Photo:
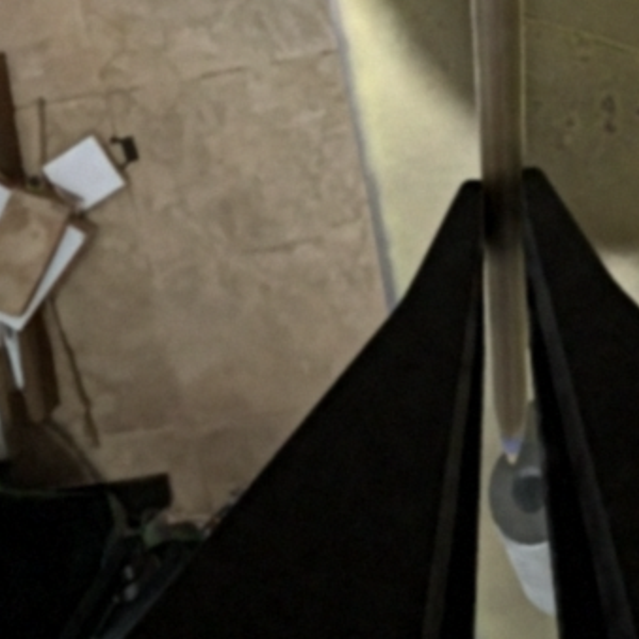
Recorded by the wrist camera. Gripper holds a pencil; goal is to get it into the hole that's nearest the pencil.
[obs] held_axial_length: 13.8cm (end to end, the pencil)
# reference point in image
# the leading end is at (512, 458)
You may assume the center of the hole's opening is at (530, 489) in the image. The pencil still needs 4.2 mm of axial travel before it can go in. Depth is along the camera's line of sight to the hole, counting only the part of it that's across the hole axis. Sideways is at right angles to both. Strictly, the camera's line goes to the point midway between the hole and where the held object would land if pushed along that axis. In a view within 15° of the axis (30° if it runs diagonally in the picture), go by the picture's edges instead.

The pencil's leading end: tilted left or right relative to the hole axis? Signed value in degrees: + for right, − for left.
-10
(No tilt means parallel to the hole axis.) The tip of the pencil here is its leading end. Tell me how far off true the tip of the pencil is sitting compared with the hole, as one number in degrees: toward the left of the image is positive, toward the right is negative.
10°
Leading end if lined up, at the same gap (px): (526, 480)
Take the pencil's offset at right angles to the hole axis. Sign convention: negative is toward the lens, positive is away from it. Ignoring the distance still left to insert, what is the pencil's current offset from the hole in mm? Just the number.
5
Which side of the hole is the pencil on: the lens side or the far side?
the far side
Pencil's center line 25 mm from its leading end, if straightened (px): (489, 397)
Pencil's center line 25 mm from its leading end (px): (509, 387)
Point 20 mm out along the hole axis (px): (513, 442)
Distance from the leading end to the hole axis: 5 mm
